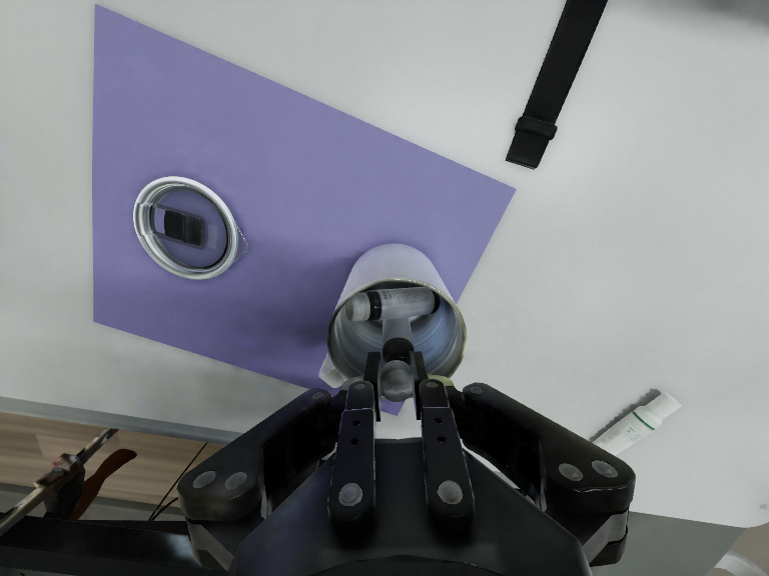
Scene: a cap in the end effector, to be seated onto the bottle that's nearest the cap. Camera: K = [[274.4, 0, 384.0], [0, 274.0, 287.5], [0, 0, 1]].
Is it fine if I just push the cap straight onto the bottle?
No. Swing the cap's tail end 15° away from the viewer, pivoting on its leading end. Shift the cap 2.1 mm to the right and 2.8 mm away from the viewer. Then slide it straight on.

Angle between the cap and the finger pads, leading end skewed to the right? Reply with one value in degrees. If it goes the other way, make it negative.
0

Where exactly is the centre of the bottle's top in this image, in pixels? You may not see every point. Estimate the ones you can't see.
[398, 362]

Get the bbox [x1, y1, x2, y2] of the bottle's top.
[387, 353, 410, 372]

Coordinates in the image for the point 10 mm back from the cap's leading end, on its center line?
[396, 383]

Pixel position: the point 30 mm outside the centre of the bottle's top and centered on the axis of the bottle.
[400, 393]

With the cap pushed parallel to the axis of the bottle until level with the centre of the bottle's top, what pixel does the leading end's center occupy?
[395, 359]

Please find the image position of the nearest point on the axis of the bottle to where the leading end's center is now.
[400, 379]

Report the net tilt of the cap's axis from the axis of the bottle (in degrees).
15
